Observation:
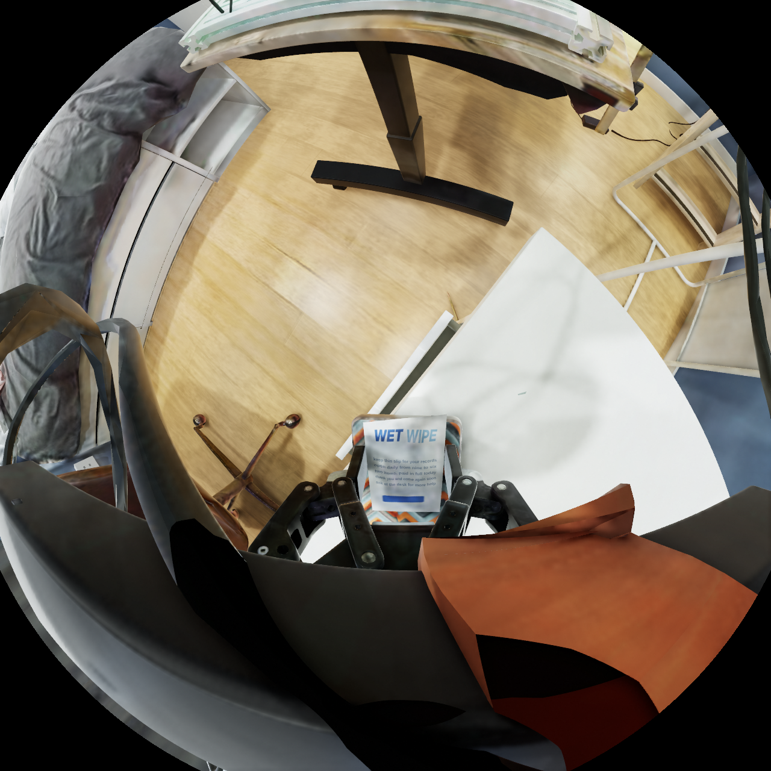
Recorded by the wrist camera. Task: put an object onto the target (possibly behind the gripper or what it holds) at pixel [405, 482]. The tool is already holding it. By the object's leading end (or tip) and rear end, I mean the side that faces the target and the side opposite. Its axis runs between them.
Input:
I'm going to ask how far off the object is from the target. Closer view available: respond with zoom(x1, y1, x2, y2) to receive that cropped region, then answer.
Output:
zoom(270, 250, 580, 560)
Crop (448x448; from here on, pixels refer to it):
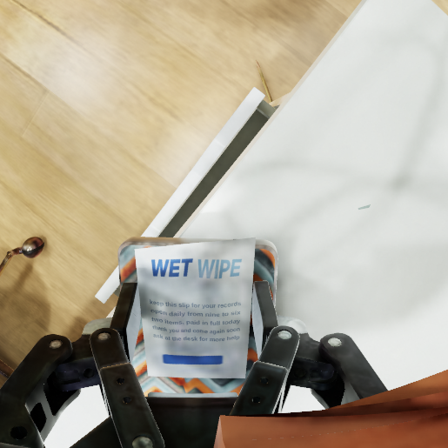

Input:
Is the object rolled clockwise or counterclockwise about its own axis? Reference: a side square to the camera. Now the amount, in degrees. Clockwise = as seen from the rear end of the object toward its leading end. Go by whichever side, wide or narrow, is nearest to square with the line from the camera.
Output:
5 degrees counterclockwise

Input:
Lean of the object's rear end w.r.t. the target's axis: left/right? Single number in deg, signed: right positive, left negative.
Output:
6

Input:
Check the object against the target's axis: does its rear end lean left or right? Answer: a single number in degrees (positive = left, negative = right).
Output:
-6

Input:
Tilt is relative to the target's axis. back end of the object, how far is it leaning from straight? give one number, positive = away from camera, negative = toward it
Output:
+9°

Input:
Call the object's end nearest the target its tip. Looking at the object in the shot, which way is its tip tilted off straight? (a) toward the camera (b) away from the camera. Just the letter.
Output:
a

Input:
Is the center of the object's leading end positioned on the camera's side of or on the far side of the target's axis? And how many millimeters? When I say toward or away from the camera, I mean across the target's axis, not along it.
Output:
17 mm to the camera's side
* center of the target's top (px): (195, 336)
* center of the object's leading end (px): (195, 317)
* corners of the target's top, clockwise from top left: (115, 241), (279, 246), (264, 412), (128, 402)
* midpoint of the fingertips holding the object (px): (195, 293)
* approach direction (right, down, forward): [0.18, -0.20, 0.96]
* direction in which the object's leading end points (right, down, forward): [0.11, -0.37, 0.92]
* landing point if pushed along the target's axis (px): (198, 308)
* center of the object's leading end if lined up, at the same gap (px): (193, 345)
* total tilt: 11 degrees
